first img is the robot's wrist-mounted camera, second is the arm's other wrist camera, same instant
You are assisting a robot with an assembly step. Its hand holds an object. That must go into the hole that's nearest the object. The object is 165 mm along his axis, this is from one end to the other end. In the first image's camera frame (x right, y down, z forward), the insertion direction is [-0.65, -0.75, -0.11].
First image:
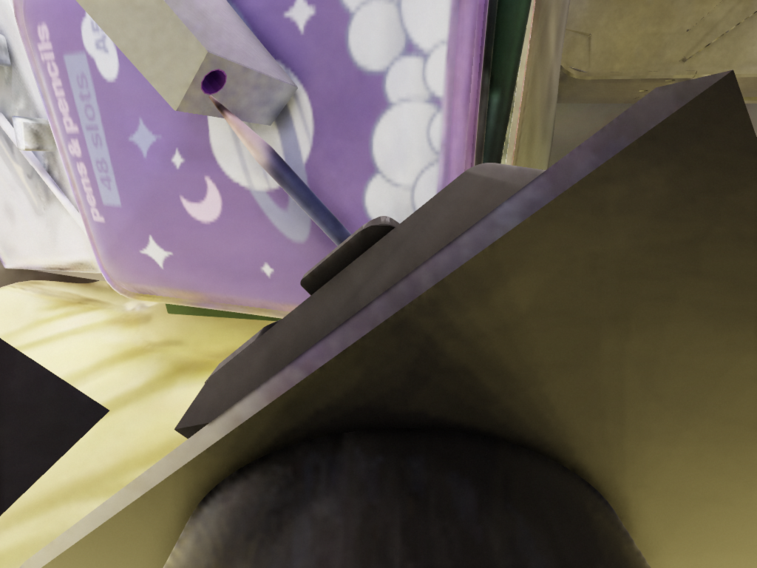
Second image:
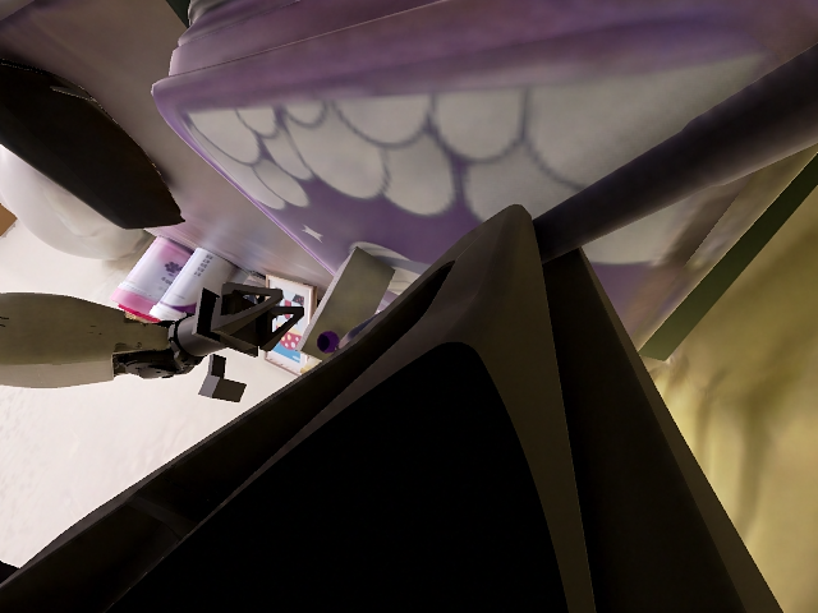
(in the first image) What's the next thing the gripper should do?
Tilt the object's back end 2° left and 14° toward the camera, pivoting on its leading end. Move the object 3.8 mm right. Then guide it straight in.
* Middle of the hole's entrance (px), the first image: [214, 82]
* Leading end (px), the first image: [209, 96]
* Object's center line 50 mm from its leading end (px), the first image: [322, 216]
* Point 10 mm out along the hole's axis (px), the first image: [236, 108]
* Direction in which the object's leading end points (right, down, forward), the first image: [-0.65, -0.68, -0.35]
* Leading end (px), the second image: [335, 348]
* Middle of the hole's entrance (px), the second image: [328, 342]
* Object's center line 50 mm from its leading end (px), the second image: [397, 315]
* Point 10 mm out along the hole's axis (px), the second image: [332, 341]
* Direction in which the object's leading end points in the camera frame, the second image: [-0.54, 0.29, 0.79]
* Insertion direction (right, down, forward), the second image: [-0.39, 0.12, 0.91]
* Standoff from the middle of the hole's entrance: 1.9 mm
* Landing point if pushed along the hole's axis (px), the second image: [335, 348]
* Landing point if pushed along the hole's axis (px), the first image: [205, 91]
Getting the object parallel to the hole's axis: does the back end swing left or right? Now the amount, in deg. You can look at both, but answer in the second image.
Left, 10°
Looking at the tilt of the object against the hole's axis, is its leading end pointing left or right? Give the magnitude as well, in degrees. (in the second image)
Left, 10°
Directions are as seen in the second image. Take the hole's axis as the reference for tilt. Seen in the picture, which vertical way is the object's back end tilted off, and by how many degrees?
Up, 11°
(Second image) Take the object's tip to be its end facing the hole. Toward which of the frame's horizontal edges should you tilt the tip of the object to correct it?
Toward the top edge
